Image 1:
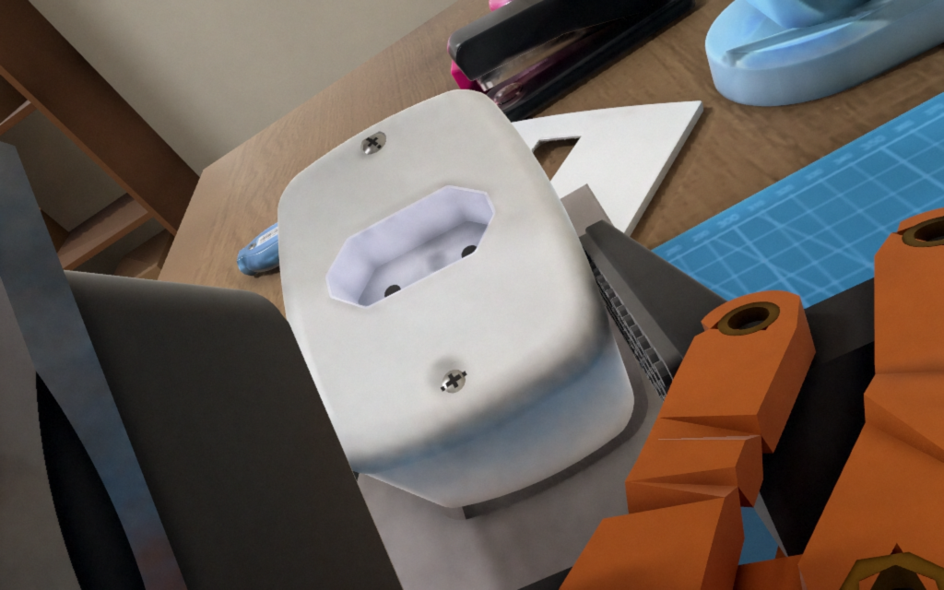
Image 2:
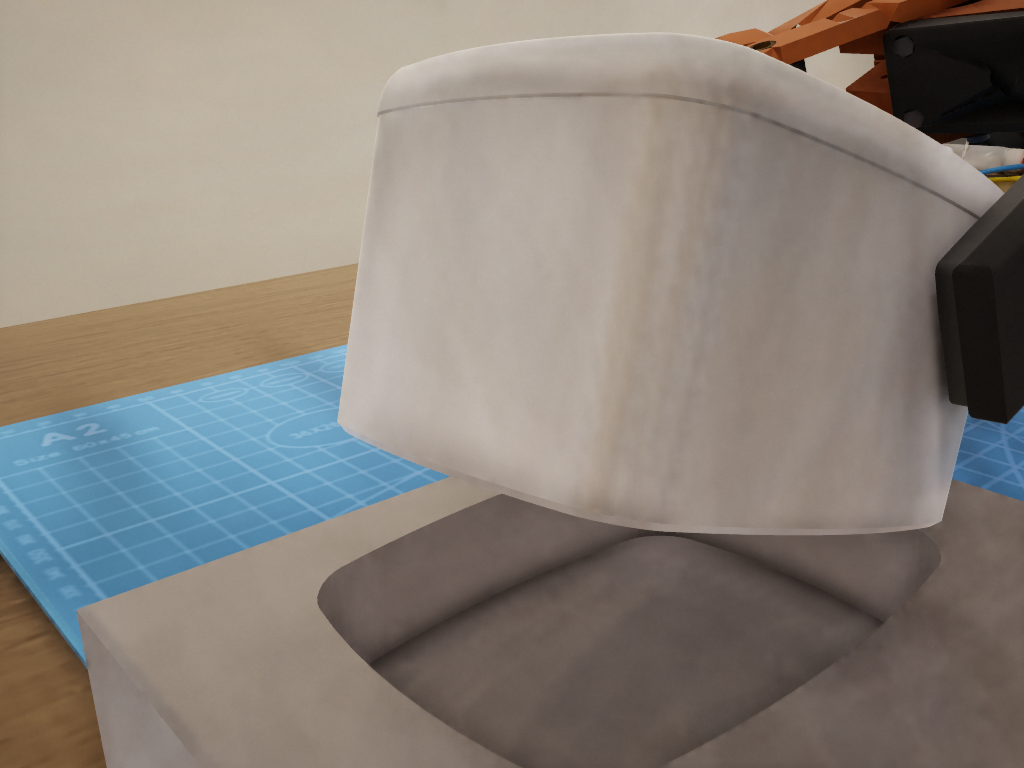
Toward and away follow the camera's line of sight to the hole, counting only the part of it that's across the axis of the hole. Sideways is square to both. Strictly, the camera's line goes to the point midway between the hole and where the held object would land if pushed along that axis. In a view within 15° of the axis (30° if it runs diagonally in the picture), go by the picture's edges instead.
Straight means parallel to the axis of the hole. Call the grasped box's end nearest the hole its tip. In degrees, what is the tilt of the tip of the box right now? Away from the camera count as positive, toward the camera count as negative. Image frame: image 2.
-17.2°

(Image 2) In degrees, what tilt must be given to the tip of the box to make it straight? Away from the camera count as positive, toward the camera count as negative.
+17.2°

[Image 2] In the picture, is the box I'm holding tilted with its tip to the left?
Yes

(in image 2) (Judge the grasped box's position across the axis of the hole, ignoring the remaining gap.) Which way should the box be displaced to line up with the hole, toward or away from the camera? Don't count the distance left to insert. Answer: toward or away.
toward

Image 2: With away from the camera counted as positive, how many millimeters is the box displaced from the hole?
0.7 mm

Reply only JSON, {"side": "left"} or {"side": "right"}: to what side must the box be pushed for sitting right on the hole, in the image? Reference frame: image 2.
{"side": "left"}

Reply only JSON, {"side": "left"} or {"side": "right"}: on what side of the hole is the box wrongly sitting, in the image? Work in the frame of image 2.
{"side": "right"}
